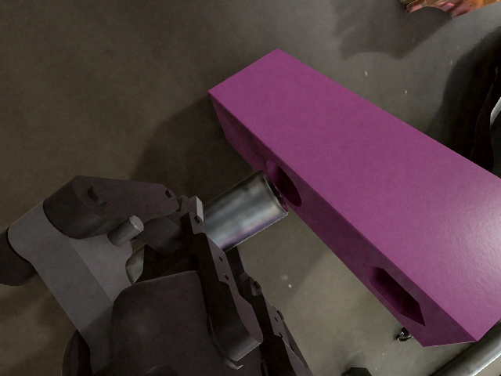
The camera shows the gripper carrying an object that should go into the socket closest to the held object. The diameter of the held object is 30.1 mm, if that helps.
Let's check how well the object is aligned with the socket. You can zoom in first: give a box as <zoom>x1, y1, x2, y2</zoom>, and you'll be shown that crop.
<zoom>190, 120, 340, 270</zoom>
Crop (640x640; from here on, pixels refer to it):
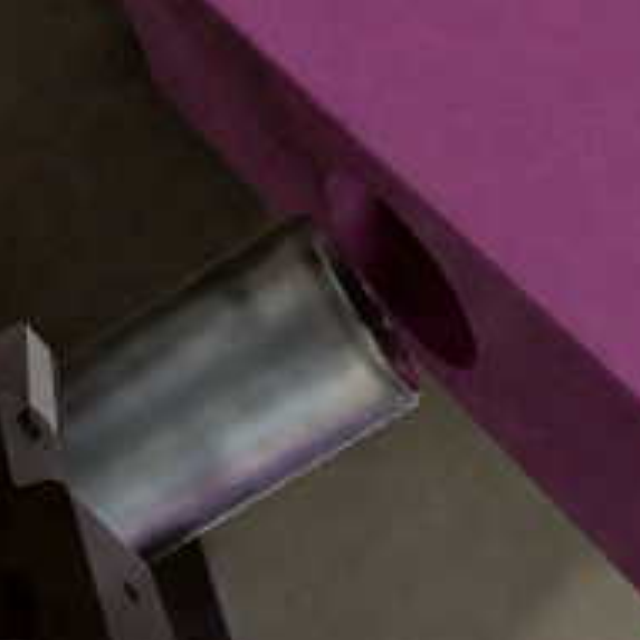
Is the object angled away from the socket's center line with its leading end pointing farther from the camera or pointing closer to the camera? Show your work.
If it were straight, the object would be seen about 76° from end-on
It's seen about 97° from end-on
Its rear end leans 97 - 76 = 21° farther from the camera, so its leading end points closer to the camera
=> closer
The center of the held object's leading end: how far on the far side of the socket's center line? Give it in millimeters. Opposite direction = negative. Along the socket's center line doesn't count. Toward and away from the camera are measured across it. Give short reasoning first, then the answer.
Leading end at [362, 302], socket at [398, 272]
Gap along the axis ≈ 7.6 mm
Pushed straight in, it lands at [407, 270]
Its miss has a component of 8.9 px closer to the camera
Scale that way ≈ 2.06 px/mm
Offset = 8.9 / 2.06 = 4.3 mm
=> -4.3
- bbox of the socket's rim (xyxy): [325, 173, 476, 369]
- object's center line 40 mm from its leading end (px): [119, 453]
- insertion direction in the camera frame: [0.80, -0.57, 0.17]
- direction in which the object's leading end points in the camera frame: [0.83, -0.53, -0.20]
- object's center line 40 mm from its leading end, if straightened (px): [112, 482]
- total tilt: 21°
